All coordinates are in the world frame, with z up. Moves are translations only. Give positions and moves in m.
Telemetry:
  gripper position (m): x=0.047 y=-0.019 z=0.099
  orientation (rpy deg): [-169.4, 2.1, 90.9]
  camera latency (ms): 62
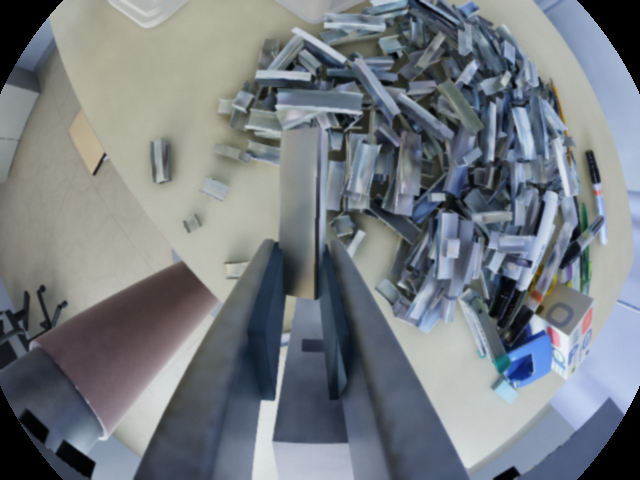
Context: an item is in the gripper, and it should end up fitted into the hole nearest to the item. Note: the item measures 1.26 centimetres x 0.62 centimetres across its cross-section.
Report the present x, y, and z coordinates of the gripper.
x=0.047 y=-0.019 z=0.099
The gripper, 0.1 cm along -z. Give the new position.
x=0.047 y=-0.019 z=0.098
